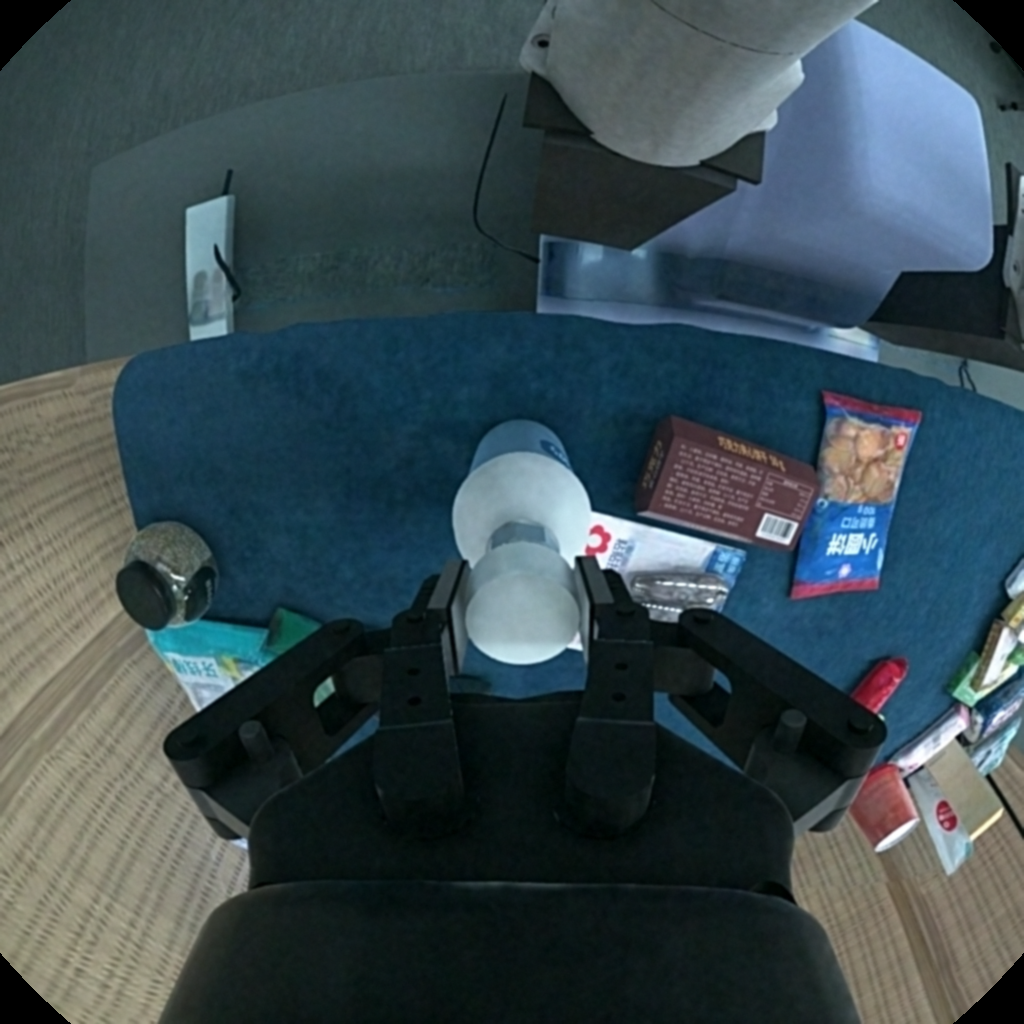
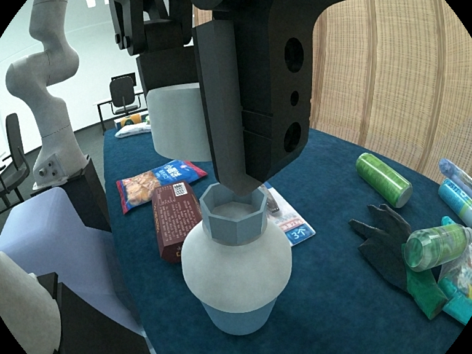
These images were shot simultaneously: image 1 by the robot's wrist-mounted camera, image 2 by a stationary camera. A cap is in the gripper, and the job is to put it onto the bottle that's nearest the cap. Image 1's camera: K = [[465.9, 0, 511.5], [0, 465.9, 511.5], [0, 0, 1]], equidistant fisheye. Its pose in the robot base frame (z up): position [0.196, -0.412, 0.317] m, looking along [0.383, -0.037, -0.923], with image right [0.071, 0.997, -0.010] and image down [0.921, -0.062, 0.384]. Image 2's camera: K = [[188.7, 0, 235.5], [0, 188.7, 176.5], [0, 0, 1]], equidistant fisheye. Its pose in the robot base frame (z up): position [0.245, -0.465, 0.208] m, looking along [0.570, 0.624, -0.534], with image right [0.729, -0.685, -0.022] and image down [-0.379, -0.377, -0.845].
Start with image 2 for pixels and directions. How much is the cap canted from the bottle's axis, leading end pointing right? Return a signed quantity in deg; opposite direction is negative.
-1.1
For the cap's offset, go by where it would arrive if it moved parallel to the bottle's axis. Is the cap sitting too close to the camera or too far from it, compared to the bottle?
Too close
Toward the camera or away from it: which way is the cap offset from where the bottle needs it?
Toward
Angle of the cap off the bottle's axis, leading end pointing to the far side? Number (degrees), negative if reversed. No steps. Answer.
-1.2
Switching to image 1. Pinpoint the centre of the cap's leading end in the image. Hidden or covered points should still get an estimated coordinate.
(522, 590)
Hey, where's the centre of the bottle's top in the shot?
(522, 570)
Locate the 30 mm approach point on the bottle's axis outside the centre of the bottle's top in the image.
(523, 614)
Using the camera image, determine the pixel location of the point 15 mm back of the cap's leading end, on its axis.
(522, 617)
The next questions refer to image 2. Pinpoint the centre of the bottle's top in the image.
(234, 197)
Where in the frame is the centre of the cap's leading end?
(209, 137)
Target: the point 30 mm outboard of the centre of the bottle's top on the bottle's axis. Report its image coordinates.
(231, 131)
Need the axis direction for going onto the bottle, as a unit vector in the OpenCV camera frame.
[0.02, 0.85, 0.53]
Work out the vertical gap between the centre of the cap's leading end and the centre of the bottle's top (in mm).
30.4 mm
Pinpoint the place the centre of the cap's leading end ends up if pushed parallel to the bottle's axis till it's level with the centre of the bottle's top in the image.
(216, 207)
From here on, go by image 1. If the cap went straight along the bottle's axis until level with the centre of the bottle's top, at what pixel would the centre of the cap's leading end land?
(521, 548)
